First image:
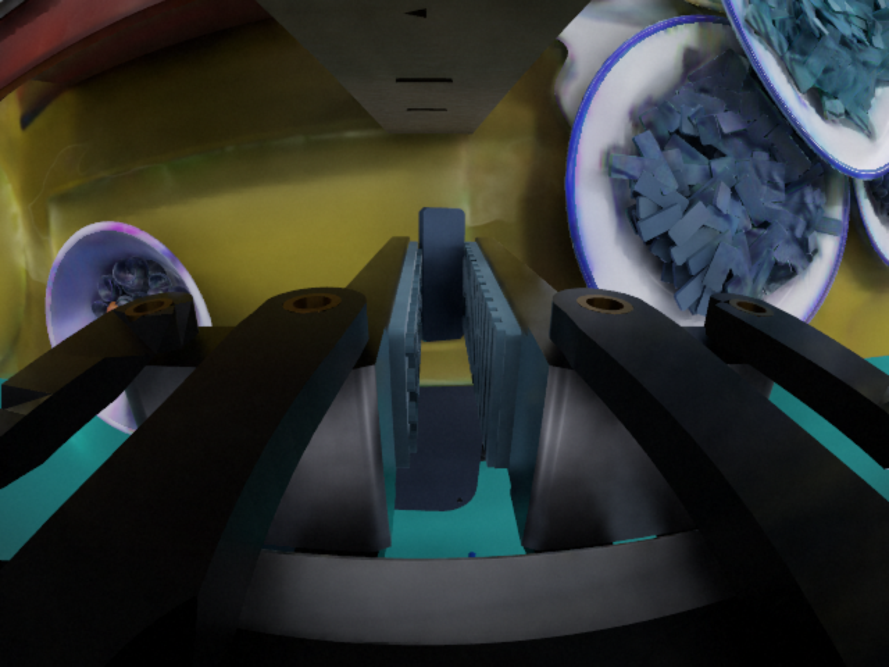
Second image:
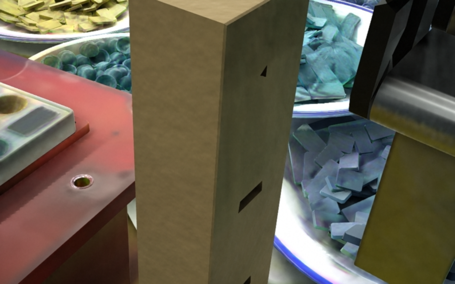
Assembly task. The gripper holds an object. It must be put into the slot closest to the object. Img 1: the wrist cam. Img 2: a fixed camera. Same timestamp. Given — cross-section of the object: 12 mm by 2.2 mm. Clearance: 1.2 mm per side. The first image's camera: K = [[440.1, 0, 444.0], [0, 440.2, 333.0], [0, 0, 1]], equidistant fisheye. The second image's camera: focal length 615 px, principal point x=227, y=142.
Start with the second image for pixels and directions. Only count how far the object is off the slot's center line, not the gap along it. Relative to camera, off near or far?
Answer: Far

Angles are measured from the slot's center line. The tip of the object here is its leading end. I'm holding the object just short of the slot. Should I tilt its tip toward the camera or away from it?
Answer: Toward the camera.

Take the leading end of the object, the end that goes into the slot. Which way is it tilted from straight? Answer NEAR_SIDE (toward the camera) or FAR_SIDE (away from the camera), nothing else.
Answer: FAR_SIDE

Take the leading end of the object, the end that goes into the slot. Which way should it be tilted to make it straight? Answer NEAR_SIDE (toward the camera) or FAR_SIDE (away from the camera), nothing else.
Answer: NEAR_SIDE

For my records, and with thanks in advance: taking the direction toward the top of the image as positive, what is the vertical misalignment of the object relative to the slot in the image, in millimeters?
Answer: +3.5 mm

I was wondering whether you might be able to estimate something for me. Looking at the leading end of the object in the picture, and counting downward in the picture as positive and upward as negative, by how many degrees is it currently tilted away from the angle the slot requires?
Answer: +5.3°

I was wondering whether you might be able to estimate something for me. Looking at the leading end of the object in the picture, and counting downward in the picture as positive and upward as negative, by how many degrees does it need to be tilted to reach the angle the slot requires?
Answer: -5.3°
